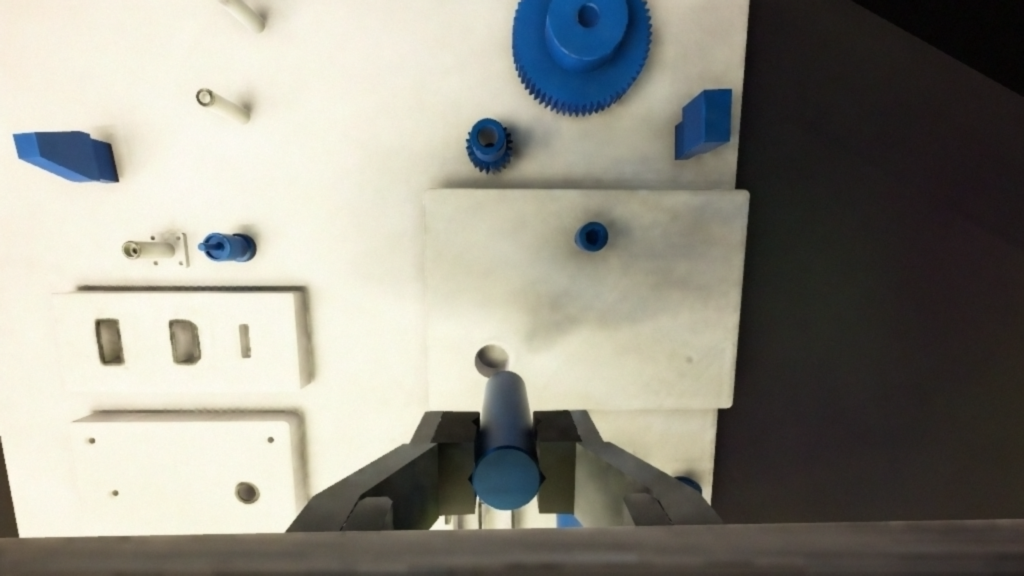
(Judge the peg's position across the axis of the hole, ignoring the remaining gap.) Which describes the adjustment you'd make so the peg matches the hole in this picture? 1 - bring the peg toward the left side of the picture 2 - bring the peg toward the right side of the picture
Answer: 1
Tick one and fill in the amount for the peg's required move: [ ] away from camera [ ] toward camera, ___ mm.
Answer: Away from camera, 0.9 mm
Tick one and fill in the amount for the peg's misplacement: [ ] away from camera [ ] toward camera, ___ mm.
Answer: Toward camera, 0.9 mm
